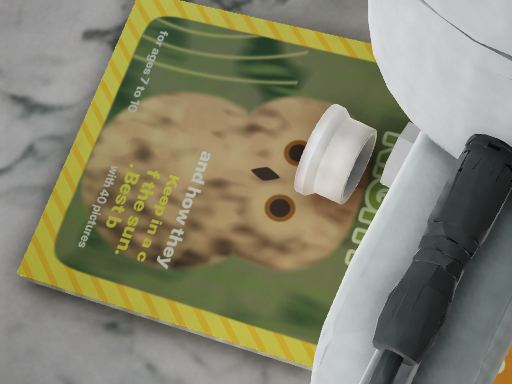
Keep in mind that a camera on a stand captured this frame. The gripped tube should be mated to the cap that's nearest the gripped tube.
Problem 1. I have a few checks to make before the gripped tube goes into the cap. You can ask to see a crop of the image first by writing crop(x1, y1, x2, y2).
crop(260, 60, 490, 290)
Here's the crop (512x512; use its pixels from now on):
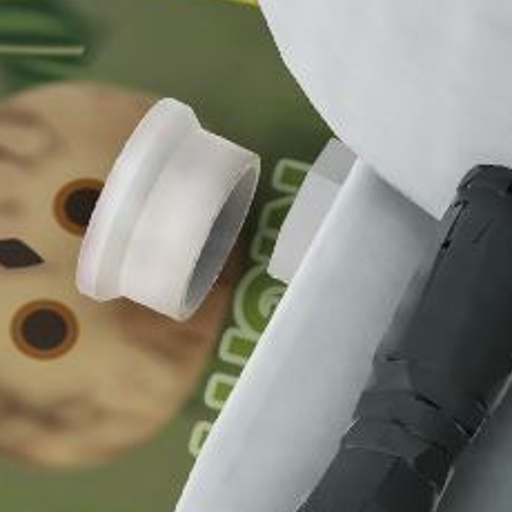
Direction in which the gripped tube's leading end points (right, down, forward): [-0.87, -0.42, 0.25]
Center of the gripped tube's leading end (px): (301, 208)
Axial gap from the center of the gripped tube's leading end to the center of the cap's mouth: 10.8 mm
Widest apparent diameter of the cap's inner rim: 161 px
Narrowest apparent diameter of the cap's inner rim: 26 px
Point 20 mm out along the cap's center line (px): (337, 292)
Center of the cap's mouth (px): (221, 239)
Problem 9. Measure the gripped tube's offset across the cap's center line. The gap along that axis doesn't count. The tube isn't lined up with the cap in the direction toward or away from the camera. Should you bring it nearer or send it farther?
Farther
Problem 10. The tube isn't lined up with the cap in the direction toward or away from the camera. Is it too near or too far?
Too near
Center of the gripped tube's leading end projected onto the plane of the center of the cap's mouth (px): (237, 179)
